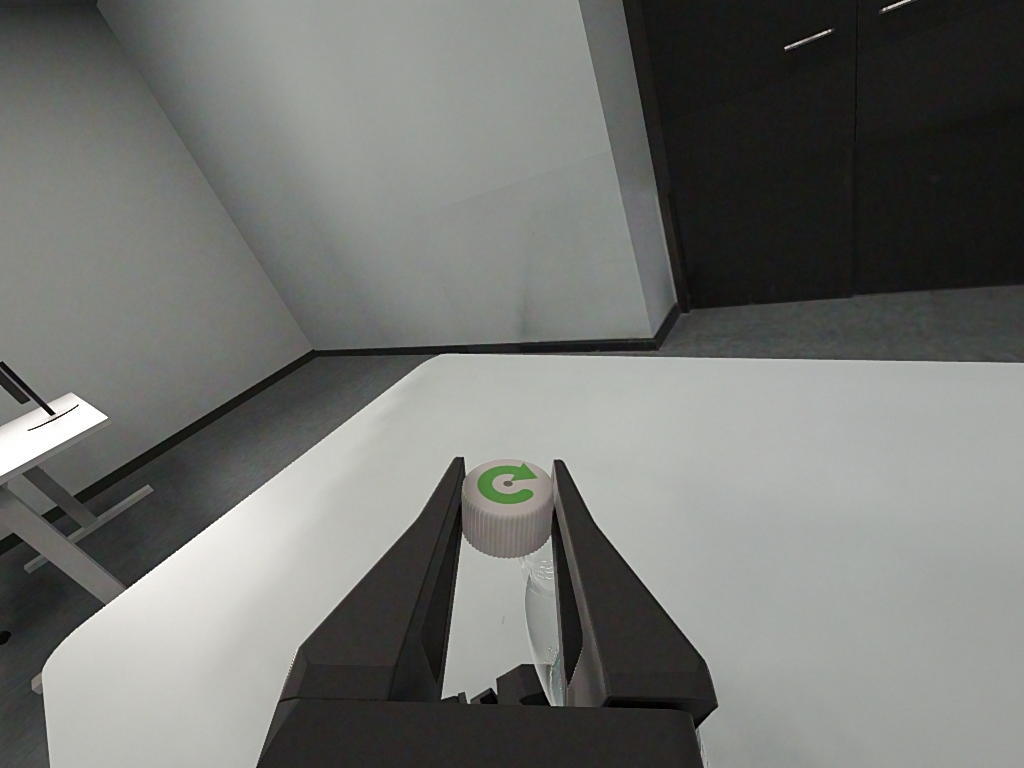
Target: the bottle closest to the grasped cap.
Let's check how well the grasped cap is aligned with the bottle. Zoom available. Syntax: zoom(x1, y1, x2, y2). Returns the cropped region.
zoom(410, 470, 610, 670)
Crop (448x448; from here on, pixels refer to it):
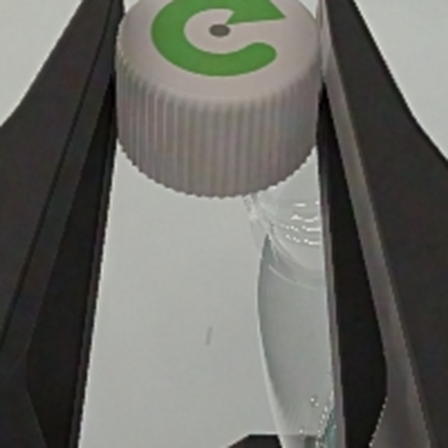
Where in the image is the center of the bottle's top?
[311, 134]
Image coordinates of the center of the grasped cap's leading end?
[217, 118]
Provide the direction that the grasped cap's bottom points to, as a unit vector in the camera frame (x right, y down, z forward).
[-0.03, 0.91, 0.42]
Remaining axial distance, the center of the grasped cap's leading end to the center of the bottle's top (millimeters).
13.3 mm
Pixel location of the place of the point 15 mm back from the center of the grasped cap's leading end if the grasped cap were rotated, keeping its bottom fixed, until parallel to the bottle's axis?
[182, 49]
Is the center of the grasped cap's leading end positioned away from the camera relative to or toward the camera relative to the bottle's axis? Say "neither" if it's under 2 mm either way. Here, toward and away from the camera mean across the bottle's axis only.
neither
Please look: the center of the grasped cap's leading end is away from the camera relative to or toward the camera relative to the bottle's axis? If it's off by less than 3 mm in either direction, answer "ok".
ok
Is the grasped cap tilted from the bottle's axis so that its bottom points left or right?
left
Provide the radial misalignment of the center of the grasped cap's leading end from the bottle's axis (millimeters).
12.5 mm
